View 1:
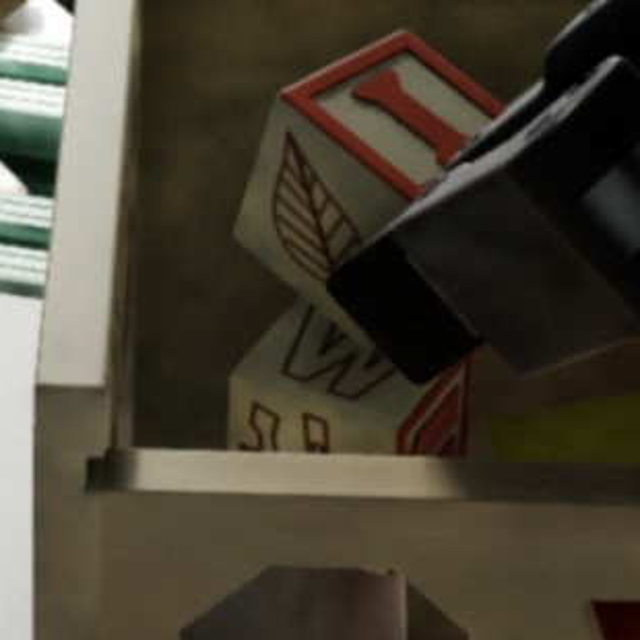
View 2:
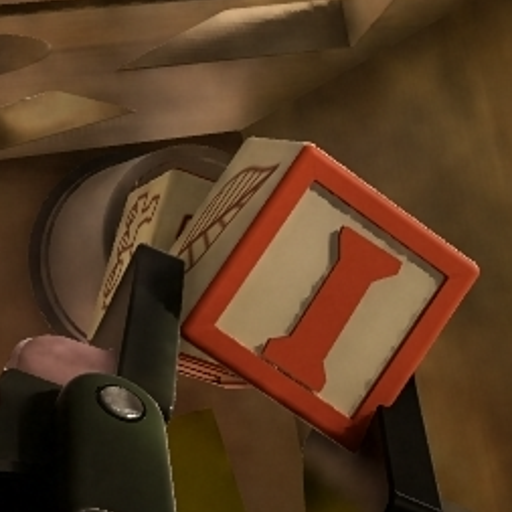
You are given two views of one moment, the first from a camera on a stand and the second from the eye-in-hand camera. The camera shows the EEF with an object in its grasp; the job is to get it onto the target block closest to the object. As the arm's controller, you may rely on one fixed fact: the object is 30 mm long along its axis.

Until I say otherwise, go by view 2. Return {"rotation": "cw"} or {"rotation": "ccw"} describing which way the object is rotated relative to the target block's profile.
{"rotation": "cw"}

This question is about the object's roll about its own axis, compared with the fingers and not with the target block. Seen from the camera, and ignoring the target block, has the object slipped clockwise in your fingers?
Yes

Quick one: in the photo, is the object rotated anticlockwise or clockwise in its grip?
It's rotated clockwise in its grip.

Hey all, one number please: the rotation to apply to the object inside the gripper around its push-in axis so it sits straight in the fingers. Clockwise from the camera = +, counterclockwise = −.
-12°

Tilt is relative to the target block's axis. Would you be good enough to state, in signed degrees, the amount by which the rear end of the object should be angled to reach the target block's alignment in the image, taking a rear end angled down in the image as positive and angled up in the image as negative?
-11°

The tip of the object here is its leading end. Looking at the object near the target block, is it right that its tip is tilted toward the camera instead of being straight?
No

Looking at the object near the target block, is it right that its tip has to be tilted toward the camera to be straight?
Yes

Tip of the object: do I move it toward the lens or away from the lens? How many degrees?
Toward the lens, 8°
